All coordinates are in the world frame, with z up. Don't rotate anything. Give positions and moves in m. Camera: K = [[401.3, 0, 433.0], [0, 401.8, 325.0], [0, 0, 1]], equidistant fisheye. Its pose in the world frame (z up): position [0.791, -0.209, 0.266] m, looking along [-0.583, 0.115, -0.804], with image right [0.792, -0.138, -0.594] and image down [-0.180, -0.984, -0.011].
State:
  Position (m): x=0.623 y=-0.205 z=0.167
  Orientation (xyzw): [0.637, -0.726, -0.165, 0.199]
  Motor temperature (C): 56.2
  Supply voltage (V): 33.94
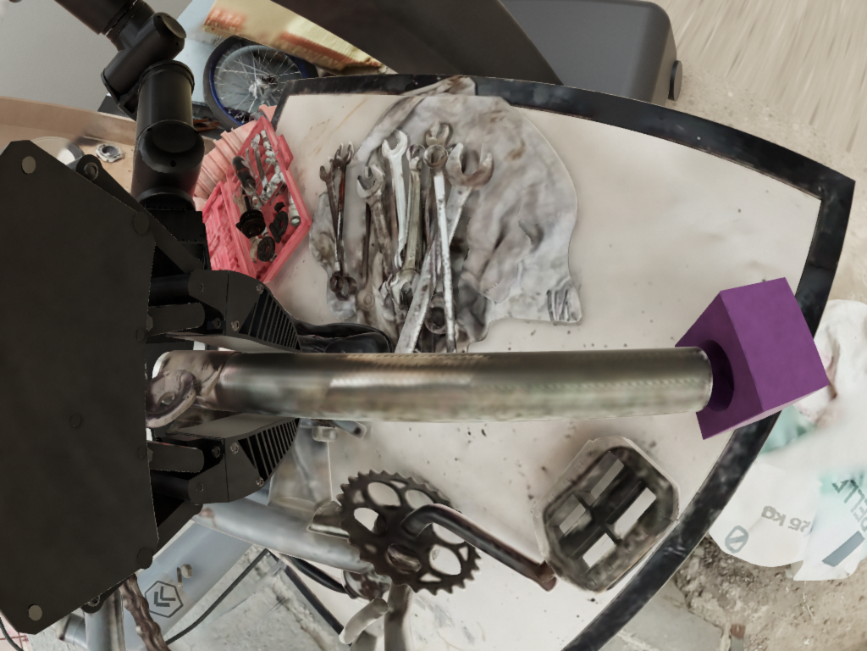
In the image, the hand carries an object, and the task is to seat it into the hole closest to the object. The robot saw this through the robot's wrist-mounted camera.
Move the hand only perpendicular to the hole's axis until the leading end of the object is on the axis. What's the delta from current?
x=0.001 y=0.000 z=0.001

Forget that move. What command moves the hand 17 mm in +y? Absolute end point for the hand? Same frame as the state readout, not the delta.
x=0.623 y=-0.188 z=0.167
